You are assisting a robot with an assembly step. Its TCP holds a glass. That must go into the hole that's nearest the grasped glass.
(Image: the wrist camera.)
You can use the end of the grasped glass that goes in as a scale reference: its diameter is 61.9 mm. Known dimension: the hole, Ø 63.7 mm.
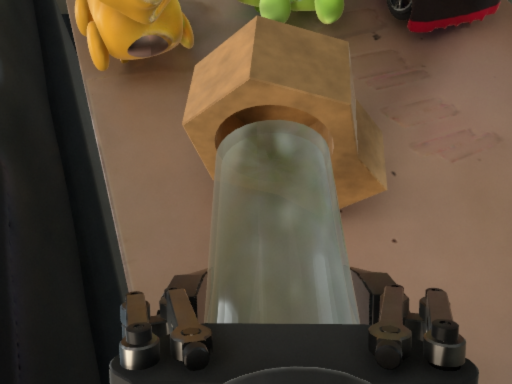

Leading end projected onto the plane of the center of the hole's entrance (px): (273, 147)

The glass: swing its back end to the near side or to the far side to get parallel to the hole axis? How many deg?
1° to the far side
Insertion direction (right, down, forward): [0.08, -0.82, 0.56]

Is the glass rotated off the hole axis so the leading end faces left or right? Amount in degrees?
6° left
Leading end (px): (272, 159)
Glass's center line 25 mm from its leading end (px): (274, 198)
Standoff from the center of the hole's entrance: 8 mm
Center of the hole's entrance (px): (273, 147)
